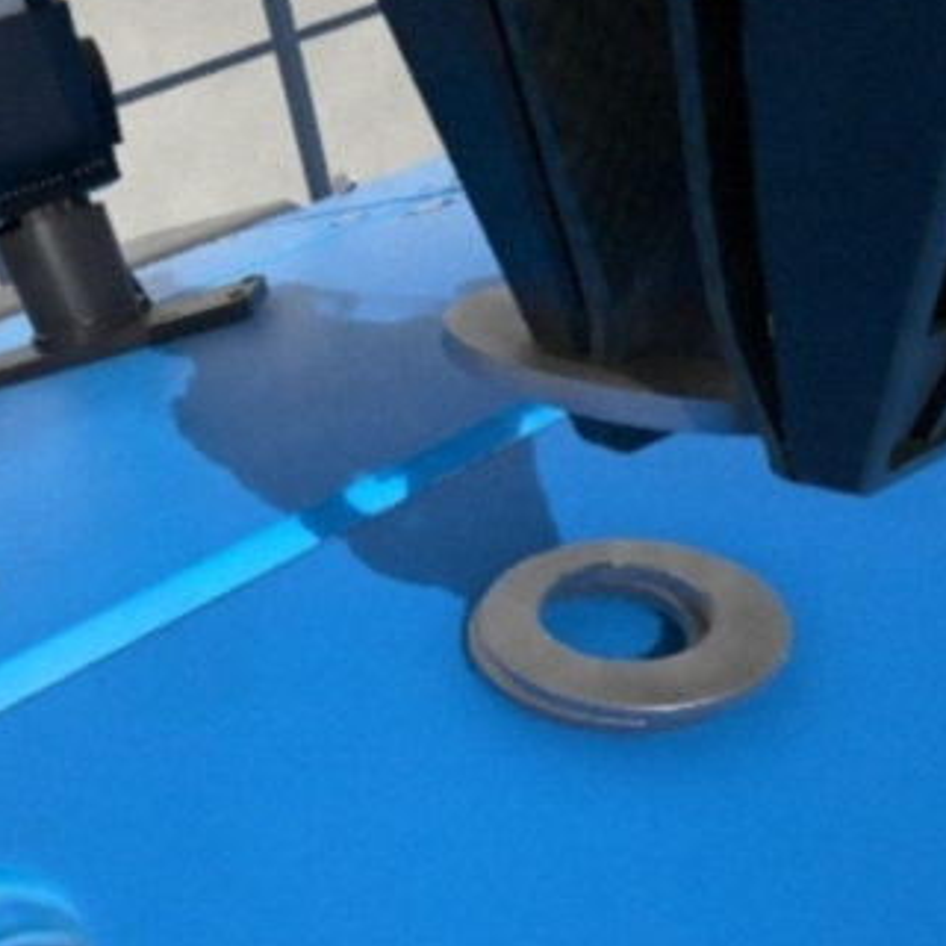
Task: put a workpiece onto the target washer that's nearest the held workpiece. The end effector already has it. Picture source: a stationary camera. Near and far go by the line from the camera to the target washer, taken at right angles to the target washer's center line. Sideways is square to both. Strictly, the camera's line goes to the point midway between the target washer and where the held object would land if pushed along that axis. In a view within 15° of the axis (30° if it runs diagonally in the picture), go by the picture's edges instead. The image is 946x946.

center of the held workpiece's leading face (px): (633, 360)
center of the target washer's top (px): (619, 607)
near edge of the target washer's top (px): (615, 703)
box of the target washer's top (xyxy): [479, 535, 793, 704]
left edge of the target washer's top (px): (480, 600)
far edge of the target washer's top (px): (623, 534)
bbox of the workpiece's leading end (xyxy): [439, 313, 876, 438]
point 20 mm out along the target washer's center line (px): (627, 444)
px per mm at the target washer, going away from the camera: 5.5
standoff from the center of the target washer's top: 30.7 mm
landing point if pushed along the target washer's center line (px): (619, 651)

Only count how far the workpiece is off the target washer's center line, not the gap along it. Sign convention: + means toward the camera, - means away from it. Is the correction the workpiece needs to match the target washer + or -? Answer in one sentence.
The correction is -.

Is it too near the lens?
Yes
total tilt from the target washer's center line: 17 deg
